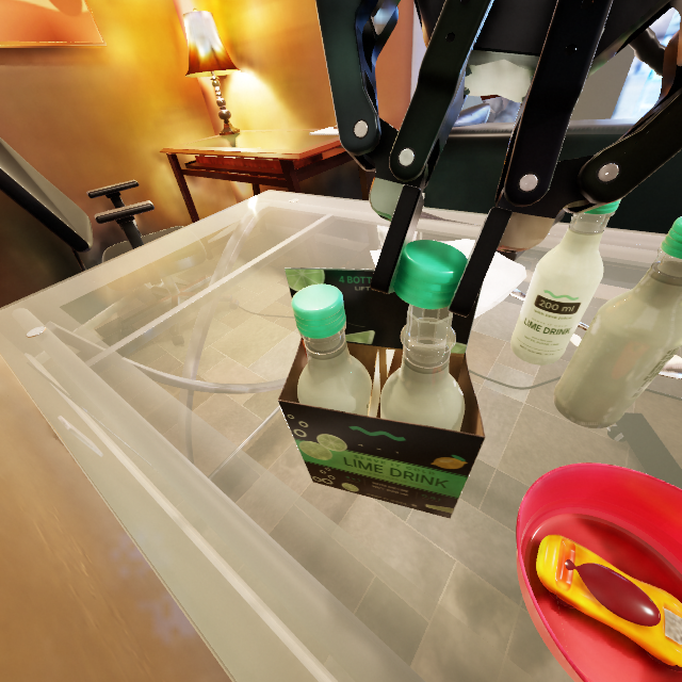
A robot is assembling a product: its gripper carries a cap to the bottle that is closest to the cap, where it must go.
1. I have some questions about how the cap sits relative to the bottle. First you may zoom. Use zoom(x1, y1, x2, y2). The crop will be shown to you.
zoom(360, 220, 500, 360)
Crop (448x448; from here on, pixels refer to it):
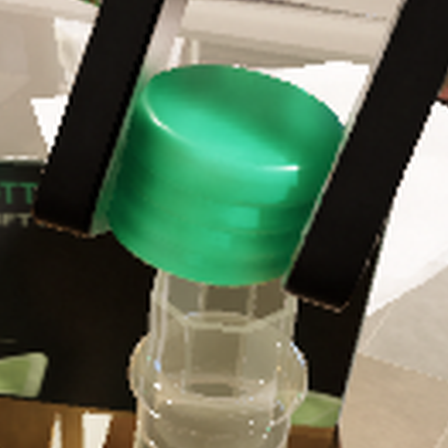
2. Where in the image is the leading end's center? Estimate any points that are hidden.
(202, 227)
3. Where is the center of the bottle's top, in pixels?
(225, 287)
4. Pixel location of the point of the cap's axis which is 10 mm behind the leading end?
(225, 160)
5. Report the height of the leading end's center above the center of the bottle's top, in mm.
12.2
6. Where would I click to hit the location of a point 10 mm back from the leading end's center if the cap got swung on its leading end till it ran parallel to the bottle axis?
(207, 159)
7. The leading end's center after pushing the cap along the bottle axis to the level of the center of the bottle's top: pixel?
(196, 302)
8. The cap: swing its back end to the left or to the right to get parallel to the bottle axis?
Left
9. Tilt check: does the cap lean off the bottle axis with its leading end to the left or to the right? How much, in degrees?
12° left
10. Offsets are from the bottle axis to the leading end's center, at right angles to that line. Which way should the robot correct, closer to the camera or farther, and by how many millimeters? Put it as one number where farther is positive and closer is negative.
+3.8 mm
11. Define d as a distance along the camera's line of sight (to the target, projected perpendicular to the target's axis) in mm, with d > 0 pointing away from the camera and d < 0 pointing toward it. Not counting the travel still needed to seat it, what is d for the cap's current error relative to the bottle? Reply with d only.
-3.8
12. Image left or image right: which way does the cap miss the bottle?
Image left
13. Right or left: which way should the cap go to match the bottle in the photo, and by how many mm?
Right, 3.6 mm
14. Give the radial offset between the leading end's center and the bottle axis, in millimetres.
5.2
